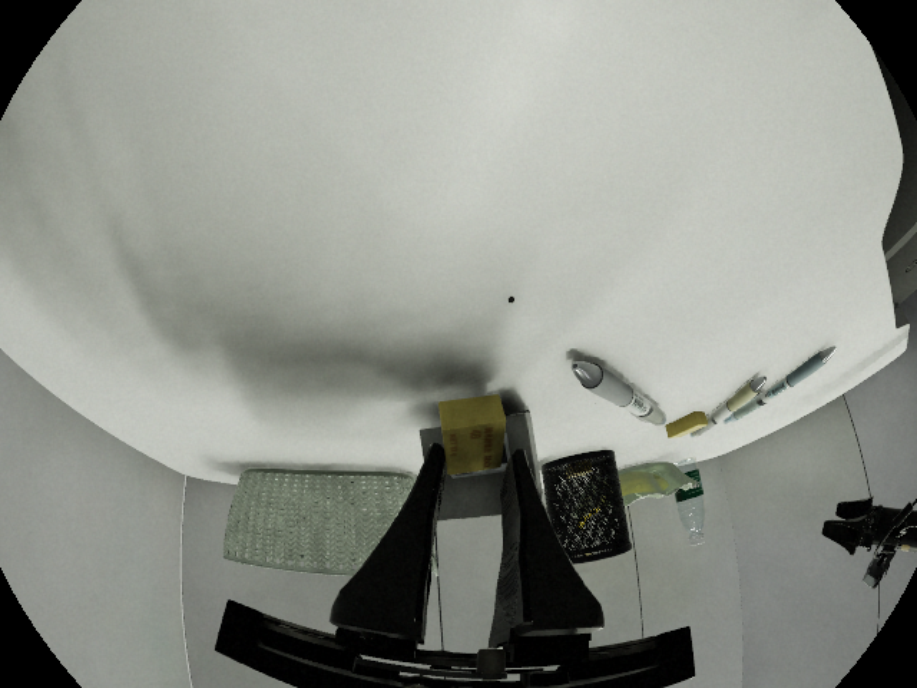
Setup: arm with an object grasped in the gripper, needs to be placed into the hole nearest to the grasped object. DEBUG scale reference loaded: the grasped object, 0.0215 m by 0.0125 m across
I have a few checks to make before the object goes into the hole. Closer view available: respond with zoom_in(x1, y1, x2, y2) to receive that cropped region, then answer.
zoom_in(350, 370, 550, 570)
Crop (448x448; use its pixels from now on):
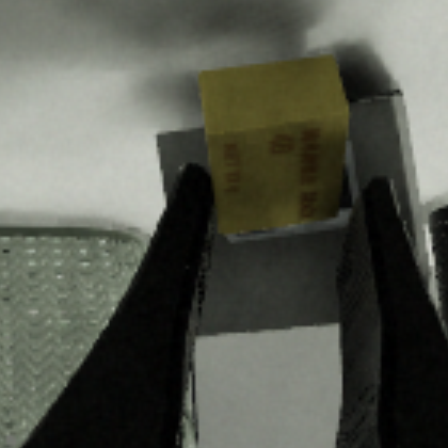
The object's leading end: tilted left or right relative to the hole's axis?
Left
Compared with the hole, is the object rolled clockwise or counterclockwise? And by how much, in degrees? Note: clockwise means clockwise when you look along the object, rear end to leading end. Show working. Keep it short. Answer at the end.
Across its leading end, its midline runs from [215, 208] to [332, 190]
Matched to the hole, that would run from [214, 204] to [332, 194]
So it's rolled about 5° counterclockwise
Answer: 5° counterclockwise
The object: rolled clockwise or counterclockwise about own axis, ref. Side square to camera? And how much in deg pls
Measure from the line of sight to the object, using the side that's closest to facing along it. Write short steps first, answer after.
Across its leading end, its midline runs from [215, 208] to [332, 190]
Square to the camera, that would run from [214, 199] to [333, 198]
So it's rolled about 9° counterclockwise
Answer: 9° counterclockwise
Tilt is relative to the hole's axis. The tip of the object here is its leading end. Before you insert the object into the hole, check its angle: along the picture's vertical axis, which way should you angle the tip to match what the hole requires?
Up
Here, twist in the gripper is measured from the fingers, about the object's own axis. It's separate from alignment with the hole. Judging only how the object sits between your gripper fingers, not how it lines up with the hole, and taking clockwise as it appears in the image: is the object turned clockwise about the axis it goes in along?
No
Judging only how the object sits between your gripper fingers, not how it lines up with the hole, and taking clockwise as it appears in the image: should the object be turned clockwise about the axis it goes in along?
Yes
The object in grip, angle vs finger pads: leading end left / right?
Right
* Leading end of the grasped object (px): [274, 199]
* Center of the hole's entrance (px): [287, 192]
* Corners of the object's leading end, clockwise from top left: [211, 179], [325, 162], [339, 219], [219, 237]
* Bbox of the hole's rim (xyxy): [222, 144, 355, 237]
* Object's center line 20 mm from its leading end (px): [273, 138]
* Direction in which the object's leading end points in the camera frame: [0.03, 0.75, 0.66]
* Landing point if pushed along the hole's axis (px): [285, 193]
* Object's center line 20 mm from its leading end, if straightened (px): [247, 216]
